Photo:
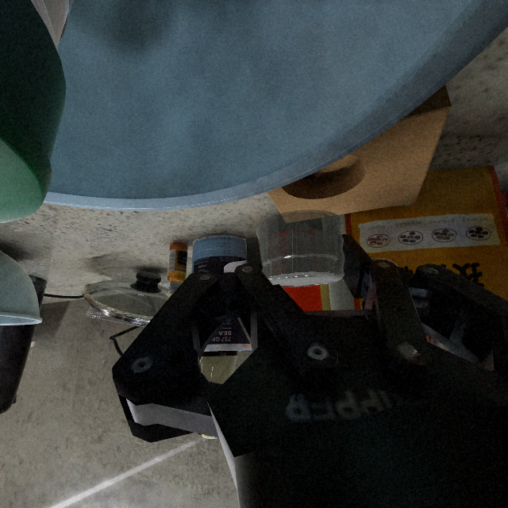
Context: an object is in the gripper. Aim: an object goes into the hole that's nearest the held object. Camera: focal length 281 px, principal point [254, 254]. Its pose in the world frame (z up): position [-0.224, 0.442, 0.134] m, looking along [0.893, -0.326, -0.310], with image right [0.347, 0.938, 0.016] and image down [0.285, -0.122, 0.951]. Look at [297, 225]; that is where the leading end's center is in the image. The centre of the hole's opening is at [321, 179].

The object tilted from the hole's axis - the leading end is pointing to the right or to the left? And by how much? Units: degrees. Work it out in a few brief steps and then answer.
Leading end at [297, 225]
30 mm back along its center line: [301, 274]
If it were straight, that would be at [301, 273]
The difference has a component of 0.3 px to the left
At about 1.76 px/mm, that's 0.3 / 1.76 = 0.2 mm
Its tail end leans asin(0.2 / 30) = 0° that way
So: 0°
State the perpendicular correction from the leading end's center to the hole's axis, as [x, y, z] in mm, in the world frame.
[2.4, 16.5, 0.0]
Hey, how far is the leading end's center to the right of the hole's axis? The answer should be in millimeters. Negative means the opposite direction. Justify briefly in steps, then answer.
Leading end at [297, 225], hole at [321, 179]
Gap along the axis ≈ 29.4 mm
Pushed straight in, it lands at [294, 182]
Its miss has a component of 27.2 px to the left
Scale that way ≈ 1.63 px/mm
Offset = 27.2 / 1.63 = 16.7 mm
So: -16.7
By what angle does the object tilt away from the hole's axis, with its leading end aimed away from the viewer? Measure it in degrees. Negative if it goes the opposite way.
-5
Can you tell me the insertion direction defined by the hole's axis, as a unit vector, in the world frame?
[0.00, 0.00, -1.00]
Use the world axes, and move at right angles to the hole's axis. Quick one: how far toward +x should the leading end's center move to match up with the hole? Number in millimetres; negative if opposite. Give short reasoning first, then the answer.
Move to the right ≈ 16.7 mm, along [0.13, 0.99, 0.00]
Move away from the viewer ≈ 0.3 mm, along [0.99, -0.13, 0.00]
x: 16.7 × 0.13 + 0.3 × 0.99 = 2.5 mm
So: 2.5
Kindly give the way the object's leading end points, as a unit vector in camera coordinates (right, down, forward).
[-0.03, -0.97, 0.23]
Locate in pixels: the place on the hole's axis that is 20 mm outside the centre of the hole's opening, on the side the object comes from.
[324, 207]
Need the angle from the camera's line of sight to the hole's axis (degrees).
58°
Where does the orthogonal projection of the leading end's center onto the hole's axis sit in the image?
[326, 222]
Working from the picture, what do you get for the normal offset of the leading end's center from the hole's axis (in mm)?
16.7 mm
